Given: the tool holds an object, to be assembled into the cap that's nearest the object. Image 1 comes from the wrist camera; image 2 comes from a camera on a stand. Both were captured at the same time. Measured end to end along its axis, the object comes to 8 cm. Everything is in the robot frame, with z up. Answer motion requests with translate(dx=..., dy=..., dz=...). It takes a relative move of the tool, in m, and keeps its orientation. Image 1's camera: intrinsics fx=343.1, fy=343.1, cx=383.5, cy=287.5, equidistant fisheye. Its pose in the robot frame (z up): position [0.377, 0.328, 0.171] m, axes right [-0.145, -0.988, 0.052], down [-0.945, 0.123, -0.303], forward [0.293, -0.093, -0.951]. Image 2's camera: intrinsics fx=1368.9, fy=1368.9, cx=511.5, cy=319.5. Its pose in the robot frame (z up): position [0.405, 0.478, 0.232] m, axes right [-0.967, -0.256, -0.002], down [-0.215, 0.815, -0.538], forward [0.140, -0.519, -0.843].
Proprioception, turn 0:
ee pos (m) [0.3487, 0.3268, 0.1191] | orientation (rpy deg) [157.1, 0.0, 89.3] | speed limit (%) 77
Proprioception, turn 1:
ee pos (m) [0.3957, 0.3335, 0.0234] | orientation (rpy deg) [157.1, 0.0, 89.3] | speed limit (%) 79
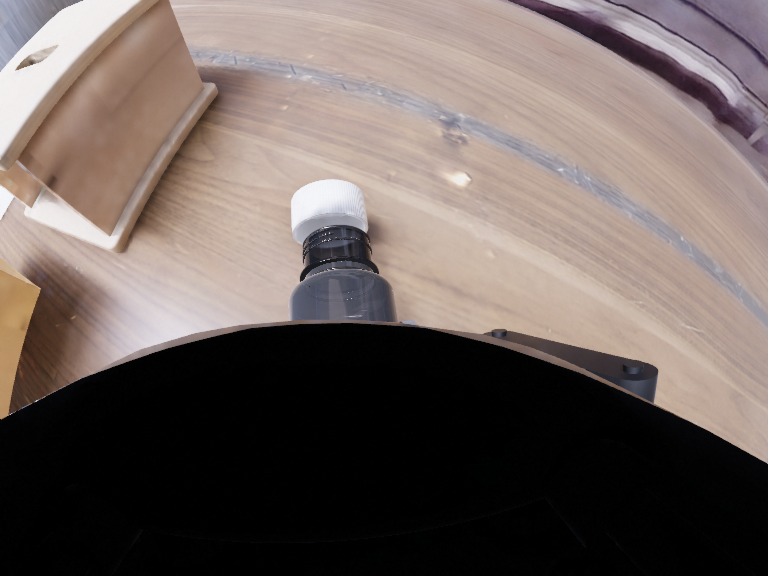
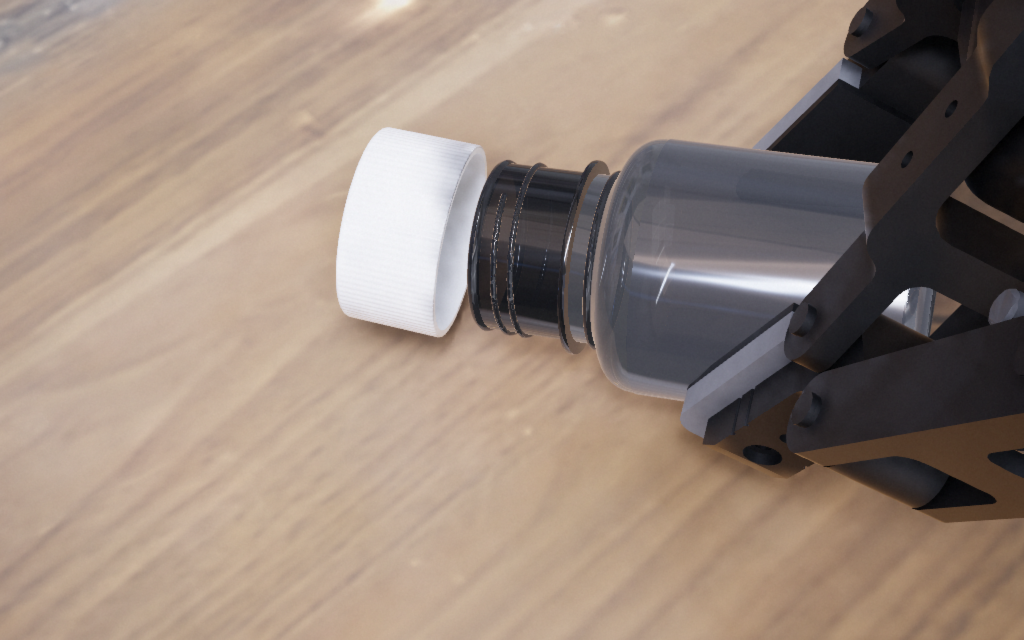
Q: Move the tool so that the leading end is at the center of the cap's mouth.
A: translate(dx=0.0056, dy=0.0023, dz=0.0022)
